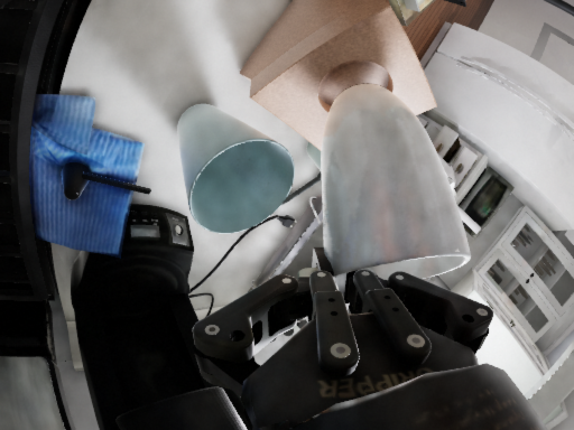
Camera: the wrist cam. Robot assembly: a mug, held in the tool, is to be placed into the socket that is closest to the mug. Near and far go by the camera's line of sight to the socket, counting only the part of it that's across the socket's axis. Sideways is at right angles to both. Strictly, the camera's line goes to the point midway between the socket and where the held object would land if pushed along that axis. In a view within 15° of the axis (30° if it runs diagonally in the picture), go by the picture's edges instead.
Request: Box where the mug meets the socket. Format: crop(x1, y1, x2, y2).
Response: crop(180, 20, 490, 330)
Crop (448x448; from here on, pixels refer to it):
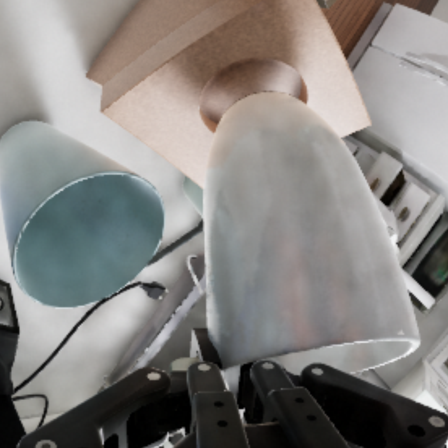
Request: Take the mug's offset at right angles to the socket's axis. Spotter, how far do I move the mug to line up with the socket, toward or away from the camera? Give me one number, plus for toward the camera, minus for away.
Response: +9.6 mm
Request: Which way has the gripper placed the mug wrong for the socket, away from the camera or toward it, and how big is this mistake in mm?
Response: Away from the camera, 9.6 mm.
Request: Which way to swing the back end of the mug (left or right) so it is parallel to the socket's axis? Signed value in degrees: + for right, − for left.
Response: 1.2
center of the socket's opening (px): (254, 104)
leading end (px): (265, 128)
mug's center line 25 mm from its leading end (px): (273, 157)
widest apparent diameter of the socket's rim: 110 px
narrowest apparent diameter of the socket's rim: 83 px
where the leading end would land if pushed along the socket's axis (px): (260, 114)
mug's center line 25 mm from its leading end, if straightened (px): (274, 157)
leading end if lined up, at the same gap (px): (259, 119)
